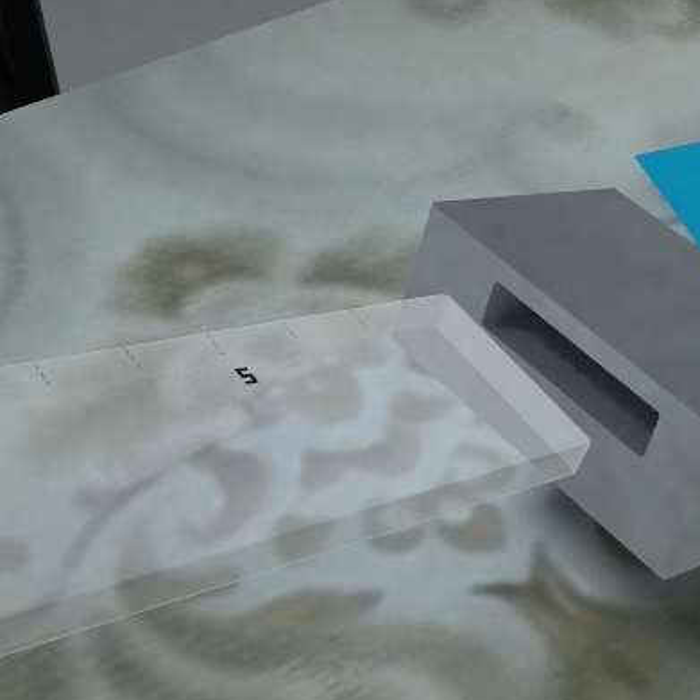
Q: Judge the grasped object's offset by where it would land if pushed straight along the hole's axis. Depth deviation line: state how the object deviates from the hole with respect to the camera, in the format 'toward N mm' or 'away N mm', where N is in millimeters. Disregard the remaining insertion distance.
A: away 4.6 mm
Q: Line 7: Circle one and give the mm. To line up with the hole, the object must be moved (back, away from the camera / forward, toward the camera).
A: Forward, toward the camera, 4.6 mm
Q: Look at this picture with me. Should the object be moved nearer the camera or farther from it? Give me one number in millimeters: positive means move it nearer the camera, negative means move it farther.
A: +4.6 mm
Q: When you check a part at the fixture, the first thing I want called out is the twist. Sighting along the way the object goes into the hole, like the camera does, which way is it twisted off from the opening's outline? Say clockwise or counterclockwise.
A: clockwise
